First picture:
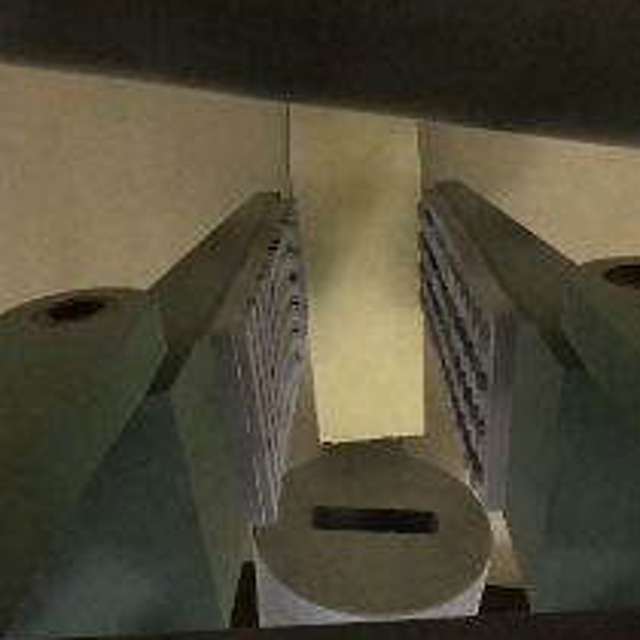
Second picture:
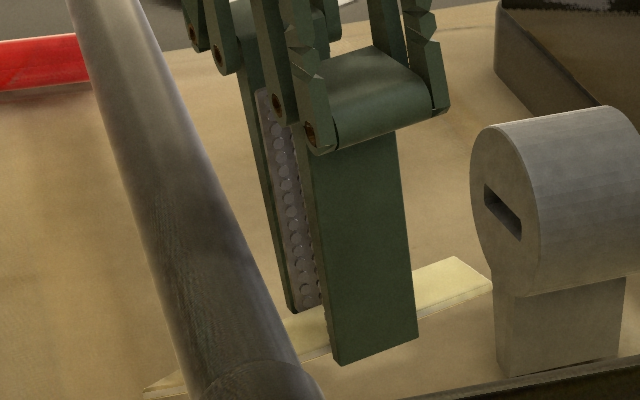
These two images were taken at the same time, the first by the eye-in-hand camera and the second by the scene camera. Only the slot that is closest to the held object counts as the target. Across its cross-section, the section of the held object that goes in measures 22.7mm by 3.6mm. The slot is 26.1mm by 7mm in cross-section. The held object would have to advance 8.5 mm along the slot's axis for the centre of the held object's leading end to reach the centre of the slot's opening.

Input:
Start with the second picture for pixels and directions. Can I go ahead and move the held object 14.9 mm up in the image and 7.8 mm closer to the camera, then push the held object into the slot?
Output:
Not yet. Swing the held object's rear end 9 degrees up in the image and 3 degrees farther from the camera, pivoting on its leading end. Twist it 7 degrees clockwise, as seen from its rear end. Then make that move, and push it straight in.
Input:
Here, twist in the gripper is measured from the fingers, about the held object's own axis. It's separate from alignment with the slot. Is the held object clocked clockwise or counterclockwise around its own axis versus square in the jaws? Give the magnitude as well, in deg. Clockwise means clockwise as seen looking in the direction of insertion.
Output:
counterclockwise, 5 degrees
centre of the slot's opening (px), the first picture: (373, 519)
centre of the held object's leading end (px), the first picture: (371, 437)
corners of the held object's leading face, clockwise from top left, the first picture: (319, 438), (421, 427), (425, 435), (320, 446)
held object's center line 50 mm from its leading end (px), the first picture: (356, 189)
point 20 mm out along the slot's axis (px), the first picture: (380, 440)
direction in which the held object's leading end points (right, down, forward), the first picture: [0.06, 0.85, 0.52]
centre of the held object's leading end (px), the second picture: (474, 272)
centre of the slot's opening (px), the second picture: (502, 212)
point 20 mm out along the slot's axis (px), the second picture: (434, 224)
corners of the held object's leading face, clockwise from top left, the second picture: (455, 254), (493, 279), (495, 291), (457, 265)
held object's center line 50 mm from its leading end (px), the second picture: (313, 333)
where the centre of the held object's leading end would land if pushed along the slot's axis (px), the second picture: (502, 266)
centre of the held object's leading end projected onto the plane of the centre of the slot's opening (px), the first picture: (369, 468)
